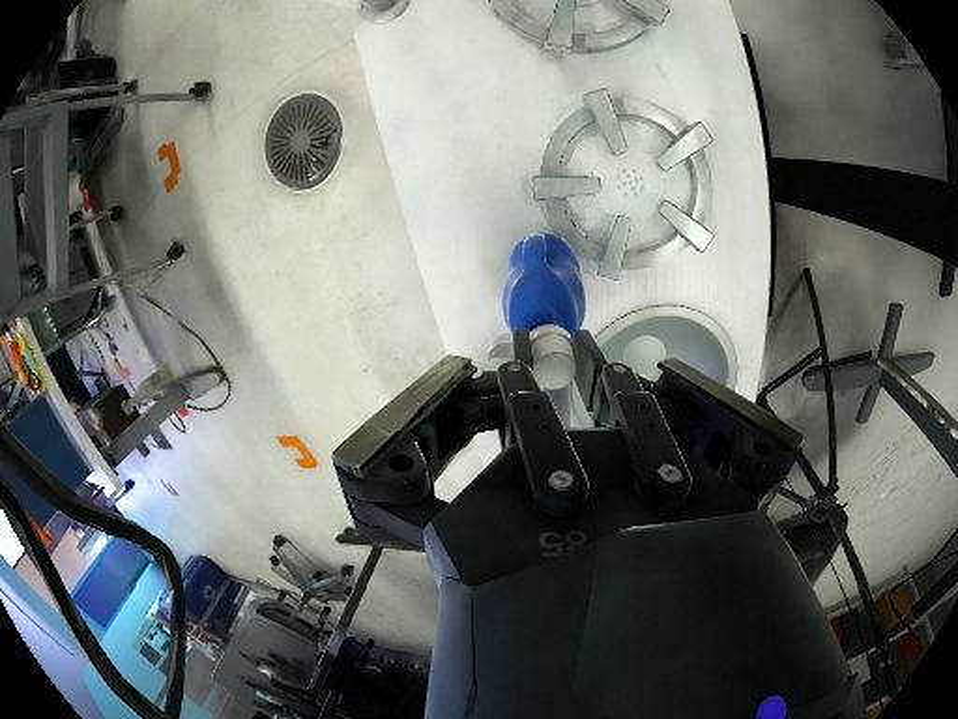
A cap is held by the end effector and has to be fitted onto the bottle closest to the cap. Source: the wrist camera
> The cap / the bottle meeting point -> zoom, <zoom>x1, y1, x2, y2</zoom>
<zoom>460, 250, 650, 440</zoom>
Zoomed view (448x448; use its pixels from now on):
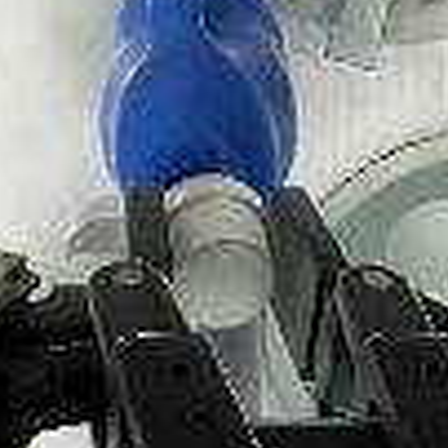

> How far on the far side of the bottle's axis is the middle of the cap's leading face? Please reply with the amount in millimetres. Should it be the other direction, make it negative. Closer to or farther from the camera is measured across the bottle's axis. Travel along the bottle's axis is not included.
-1

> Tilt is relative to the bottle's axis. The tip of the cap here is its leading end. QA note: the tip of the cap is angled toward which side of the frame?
Left

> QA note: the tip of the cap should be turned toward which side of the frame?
Right
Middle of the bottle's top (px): (194, 202)
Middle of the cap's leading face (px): (208, 229)
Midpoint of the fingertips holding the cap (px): (211, 229)
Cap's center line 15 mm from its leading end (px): (217, 263)
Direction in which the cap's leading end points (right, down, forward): [0.05, -0.46, 0.89]
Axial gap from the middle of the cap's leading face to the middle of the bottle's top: 14 mm
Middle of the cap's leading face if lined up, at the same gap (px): (192, 231)
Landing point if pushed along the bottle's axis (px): (209, 200)
